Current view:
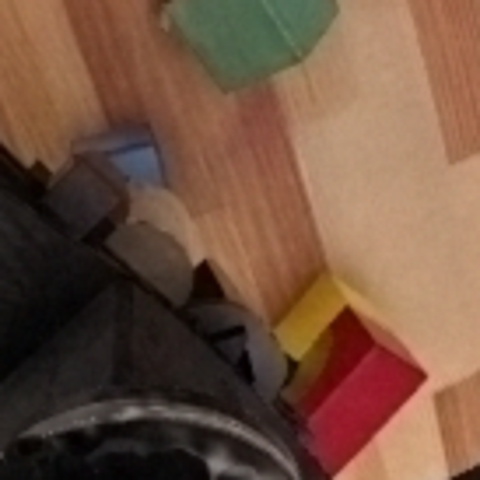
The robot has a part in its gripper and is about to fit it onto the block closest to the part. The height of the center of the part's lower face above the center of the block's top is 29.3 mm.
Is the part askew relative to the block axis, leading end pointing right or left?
right
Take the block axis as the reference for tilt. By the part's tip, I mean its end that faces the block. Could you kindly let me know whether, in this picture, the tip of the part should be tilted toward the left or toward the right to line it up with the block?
The tip should be tilted toward the left.
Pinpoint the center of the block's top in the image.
(124,195)
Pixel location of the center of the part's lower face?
(138,230)
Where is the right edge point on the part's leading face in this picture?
(191,223)
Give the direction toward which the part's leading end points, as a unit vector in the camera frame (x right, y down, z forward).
[0.00, -0.16, 0.99]
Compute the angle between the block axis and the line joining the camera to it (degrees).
18.8°
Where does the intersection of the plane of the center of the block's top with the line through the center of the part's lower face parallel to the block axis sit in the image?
(131,196)
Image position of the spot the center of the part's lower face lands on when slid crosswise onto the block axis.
(130,229)
